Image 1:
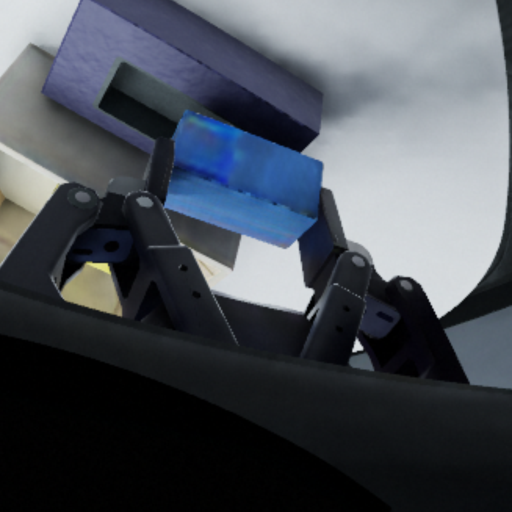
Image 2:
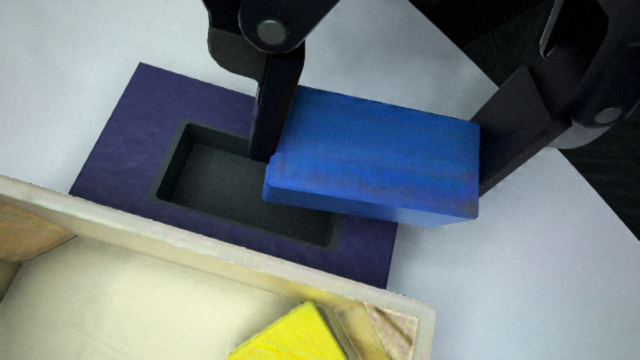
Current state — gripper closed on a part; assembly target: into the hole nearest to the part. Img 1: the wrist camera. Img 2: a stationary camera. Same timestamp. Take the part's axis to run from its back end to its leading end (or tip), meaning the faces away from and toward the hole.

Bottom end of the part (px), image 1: (244, 154)
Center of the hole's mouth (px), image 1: (171, 120)
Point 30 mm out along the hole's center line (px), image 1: (150, 169)
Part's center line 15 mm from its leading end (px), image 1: (238, 184)
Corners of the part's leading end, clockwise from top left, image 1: (186, 107), (325, 161), (294, 195), (166, 148)
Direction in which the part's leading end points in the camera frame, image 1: [0.19, -0.78, 0.60]
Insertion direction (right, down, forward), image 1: [0.20, -0.67, 0.71]
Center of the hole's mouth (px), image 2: (255, 183)
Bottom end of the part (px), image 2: (354, 173)
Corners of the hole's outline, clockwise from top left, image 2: (187, 122), (348, 170), (328, 248), (153, 197)
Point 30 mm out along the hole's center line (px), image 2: (255, 146)
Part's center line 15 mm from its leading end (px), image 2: (368, 162)
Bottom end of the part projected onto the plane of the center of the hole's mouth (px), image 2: (349, 181)
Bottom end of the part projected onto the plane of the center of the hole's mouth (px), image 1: (247, 142)

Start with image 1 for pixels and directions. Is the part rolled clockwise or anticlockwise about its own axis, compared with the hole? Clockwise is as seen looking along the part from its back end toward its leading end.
Anticlockwise

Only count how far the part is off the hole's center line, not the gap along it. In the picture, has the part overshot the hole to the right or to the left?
It has overshot to the right.

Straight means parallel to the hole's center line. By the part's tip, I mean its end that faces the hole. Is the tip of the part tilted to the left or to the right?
The tip is tilted to the left.

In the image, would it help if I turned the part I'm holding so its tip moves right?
Yes

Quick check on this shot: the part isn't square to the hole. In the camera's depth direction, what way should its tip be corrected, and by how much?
Away from the camera, 8°

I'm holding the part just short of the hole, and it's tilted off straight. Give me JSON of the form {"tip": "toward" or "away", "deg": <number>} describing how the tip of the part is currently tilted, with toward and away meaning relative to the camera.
{"tip": "toward", "deg": 8}

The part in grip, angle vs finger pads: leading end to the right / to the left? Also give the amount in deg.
3° right

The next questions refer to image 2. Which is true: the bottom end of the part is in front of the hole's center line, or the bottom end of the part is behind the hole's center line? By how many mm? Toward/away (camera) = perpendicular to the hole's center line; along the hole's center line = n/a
11.3 mm behind

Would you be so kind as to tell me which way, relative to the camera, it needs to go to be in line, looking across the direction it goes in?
Toward the camera
